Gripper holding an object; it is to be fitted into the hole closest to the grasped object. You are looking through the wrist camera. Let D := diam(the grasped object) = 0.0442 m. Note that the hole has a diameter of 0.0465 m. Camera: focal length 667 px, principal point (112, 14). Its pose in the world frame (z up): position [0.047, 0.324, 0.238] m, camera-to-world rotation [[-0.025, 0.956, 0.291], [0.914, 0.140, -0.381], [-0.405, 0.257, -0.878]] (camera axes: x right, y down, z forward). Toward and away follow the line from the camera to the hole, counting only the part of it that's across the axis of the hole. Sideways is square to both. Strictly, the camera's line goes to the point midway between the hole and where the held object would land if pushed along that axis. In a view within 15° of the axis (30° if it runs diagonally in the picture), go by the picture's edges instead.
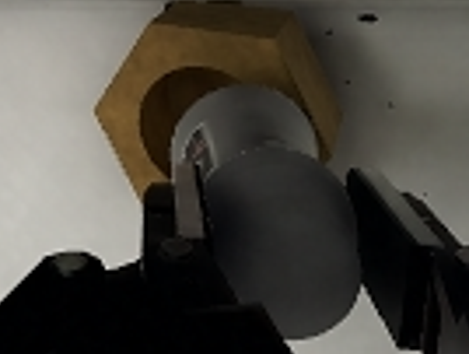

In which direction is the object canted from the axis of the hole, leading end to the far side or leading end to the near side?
Far side

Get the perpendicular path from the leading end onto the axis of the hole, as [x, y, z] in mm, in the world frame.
[2.2, -15.9, 0.0]

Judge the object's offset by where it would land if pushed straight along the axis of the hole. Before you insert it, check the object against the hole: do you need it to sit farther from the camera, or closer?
Farther

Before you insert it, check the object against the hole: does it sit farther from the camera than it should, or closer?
Closer

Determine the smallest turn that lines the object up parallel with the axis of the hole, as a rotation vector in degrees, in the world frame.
[21, 7, 0]

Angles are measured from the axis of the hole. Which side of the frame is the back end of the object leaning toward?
Right

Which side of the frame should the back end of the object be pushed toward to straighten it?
Left

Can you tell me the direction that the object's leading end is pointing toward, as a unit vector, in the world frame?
[0.12, -0.36, -0.92]

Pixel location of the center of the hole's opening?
(203, 132)

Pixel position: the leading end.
(242, 153)

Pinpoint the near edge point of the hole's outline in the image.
(235, 78)

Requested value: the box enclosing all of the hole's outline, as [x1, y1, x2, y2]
[138, 67, 273, 196]

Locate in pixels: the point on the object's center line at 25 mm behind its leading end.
(256, 188)

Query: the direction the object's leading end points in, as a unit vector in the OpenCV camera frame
[0.04, -0.17, 0.98]

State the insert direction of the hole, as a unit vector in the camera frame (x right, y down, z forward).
[0.41, -0.26, 0.88]

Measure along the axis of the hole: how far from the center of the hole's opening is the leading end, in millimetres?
12.3 mm

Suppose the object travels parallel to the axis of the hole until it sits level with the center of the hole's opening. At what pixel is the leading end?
(251, 136)

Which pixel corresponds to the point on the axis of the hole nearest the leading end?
(192, 148)

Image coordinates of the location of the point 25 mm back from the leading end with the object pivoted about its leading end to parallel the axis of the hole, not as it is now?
(221, 193)
